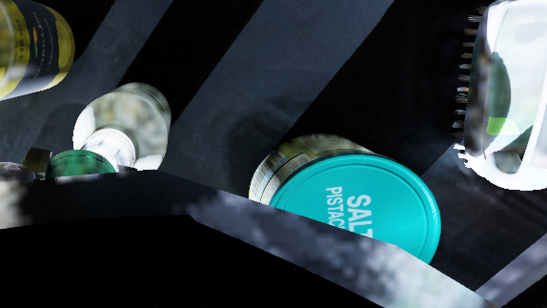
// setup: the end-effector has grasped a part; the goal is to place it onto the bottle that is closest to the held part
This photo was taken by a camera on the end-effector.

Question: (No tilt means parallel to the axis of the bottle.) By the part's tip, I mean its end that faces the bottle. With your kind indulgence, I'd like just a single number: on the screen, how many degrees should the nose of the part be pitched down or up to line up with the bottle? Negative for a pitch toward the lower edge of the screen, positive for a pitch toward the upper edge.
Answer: -25°
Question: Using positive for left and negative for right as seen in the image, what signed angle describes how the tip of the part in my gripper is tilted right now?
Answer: 6°
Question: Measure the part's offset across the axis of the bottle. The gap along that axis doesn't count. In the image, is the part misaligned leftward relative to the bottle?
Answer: Yes
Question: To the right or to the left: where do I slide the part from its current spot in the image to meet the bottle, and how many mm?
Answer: To the right, 3.1 mm
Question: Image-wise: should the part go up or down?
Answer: Down
